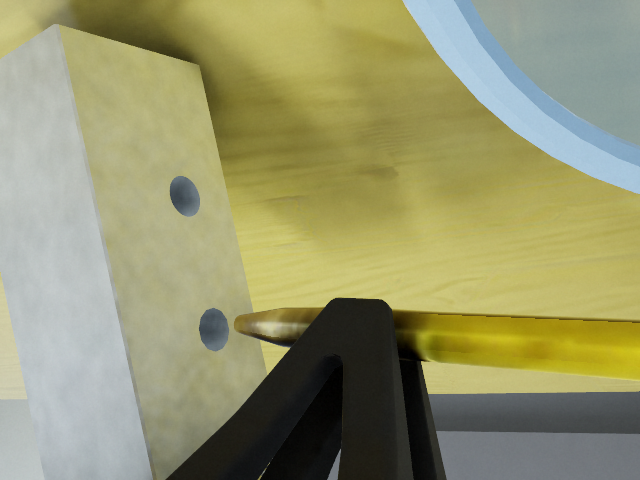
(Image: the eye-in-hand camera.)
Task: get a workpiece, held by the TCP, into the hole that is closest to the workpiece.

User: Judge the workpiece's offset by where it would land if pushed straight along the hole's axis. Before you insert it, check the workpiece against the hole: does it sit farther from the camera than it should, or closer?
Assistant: Closer
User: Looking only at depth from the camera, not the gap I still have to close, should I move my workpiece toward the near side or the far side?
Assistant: Toward the far side.
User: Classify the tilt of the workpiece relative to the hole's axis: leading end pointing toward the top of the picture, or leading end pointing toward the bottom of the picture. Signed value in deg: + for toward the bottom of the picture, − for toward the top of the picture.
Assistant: -9
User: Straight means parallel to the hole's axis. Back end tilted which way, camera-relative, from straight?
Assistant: Toward the camera.
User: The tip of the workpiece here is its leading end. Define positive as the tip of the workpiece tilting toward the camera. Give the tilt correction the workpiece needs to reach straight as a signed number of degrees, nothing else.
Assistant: 5
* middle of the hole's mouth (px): [214, 329]
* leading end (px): [240, 324]
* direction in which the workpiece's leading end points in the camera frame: [-0.82, 0.04, 0.57]
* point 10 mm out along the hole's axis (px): [241, 325]
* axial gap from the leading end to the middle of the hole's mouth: 12.7 mm
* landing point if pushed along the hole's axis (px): [205, 329]
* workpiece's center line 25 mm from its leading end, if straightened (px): [318, 311]
